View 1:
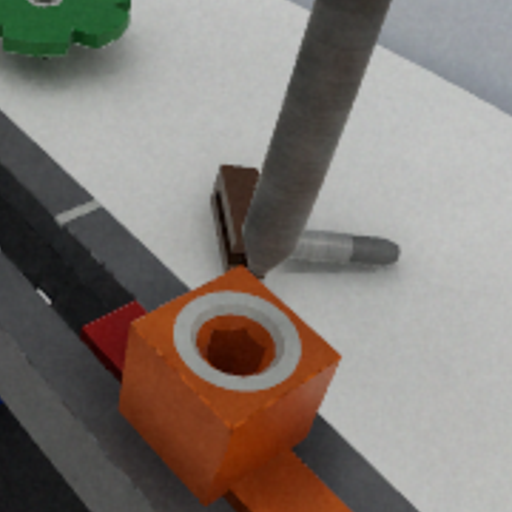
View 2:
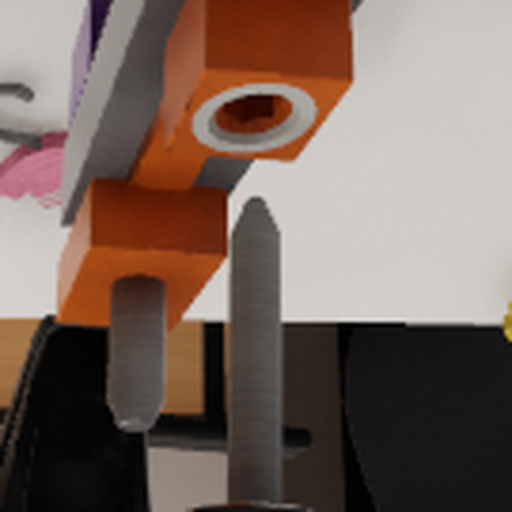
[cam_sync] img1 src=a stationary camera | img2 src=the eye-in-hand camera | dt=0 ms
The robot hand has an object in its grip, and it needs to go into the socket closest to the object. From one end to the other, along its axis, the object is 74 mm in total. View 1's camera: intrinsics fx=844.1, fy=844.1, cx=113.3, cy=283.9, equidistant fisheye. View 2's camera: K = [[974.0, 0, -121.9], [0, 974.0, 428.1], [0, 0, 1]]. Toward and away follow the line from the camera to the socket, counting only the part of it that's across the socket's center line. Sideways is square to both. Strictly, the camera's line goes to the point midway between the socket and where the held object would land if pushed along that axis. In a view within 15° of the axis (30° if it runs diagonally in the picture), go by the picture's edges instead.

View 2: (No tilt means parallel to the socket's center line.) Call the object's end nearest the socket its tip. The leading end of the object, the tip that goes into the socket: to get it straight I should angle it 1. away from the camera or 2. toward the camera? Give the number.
1
